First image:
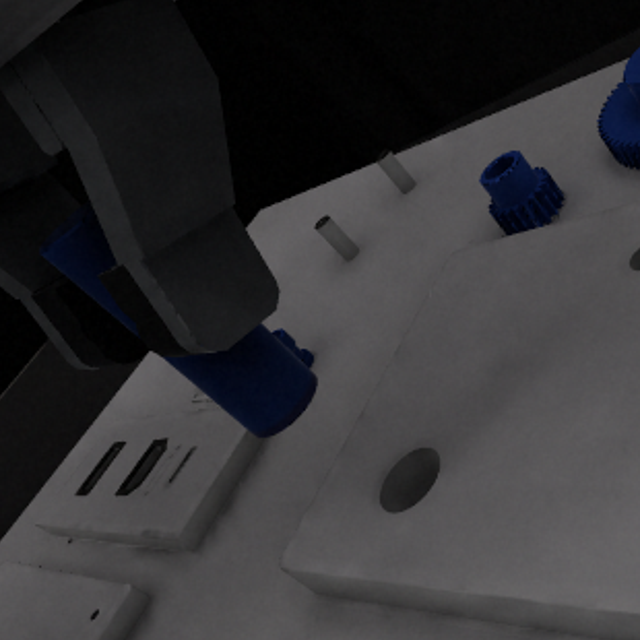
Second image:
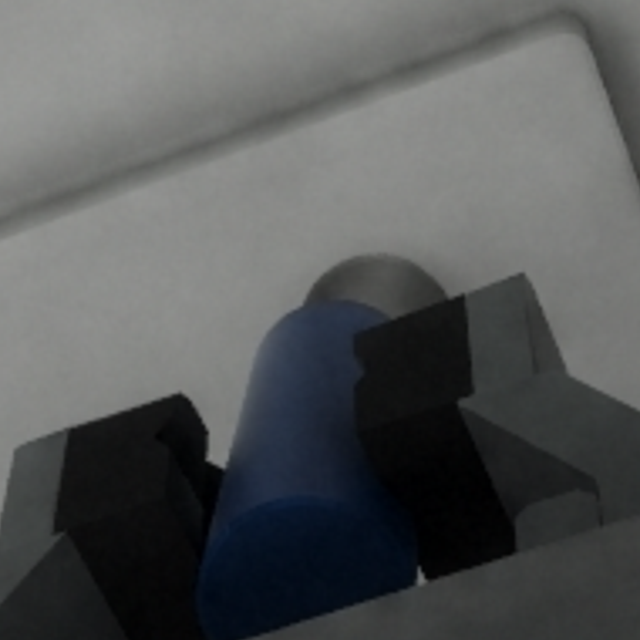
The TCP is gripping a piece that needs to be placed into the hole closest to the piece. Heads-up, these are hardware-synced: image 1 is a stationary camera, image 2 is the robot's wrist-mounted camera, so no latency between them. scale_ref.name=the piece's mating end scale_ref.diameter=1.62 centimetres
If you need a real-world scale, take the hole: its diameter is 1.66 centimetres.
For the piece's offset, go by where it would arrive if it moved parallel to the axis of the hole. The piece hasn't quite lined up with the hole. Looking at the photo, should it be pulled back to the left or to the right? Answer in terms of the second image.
It should be pulled back to the right.
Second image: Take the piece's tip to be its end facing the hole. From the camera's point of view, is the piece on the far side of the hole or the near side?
The near side
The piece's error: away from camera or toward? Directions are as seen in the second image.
Toward the camera.
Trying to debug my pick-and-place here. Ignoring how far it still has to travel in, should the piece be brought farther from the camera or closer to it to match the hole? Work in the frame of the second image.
Farther
